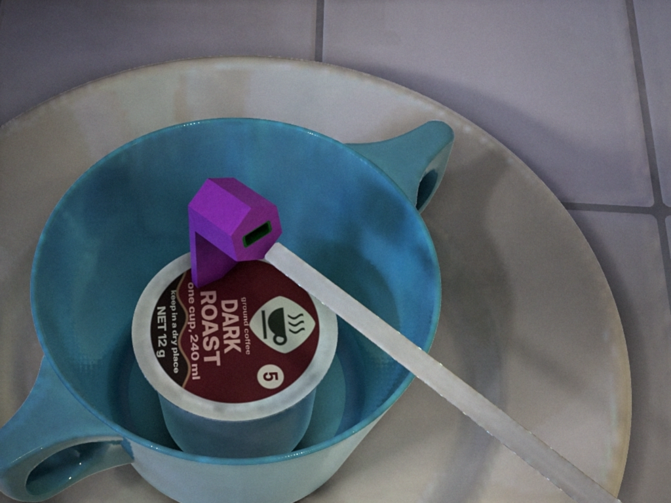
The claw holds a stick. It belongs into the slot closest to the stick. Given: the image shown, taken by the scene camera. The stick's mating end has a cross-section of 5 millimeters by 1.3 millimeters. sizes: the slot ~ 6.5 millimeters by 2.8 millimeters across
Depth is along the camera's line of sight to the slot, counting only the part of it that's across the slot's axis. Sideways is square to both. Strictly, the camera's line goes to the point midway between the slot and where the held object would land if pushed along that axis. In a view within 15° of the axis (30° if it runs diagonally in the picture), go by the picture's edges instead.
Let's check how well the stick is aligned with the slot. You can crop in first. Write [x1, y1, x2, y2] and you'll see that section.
[240, 210, 380, 350]
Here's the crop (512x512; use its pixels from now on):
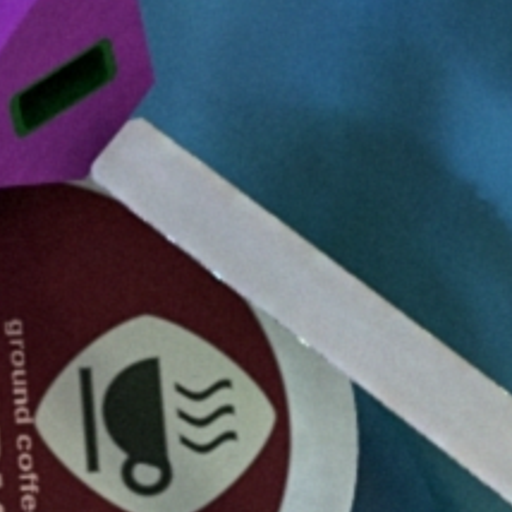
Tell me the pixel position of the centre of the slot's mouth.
[63, 87]
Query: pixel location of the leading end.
[115, 147]
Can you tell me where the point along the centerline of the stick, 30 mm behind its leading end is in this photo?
[425, 390]
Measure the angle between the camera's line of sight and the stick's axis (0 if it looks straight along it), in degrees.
48.6°
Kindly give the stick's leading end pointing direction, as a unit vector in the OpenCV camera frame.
[-0.62, -0.46, 0.63]
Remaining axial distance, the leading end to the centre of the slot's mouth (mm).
2.6 mm
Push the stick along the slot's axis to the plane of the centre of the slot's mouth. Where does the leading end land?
[89, 128]
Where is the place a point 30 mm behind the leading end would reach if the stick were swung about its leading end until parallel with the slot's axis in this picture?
[435, 373]
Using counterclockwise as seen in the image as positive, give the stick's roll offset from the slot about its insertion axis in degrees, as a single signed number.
26.9
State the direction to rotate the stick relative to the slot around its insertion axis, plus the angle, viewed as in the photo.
clockwise, 26.9°
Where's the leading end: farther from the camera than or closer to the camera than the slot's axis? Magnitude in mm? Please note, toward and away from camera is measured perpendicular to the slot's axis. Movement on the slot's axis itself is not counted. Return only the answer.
Farther, 4.1 mm
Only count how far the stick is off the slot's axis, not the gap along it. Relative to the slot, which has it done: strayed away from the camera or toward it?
away
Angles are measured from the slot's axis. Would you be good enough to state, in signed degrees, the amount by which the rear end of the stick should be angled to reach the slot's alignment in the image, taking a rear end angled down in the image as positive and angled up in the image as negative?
-2.1°
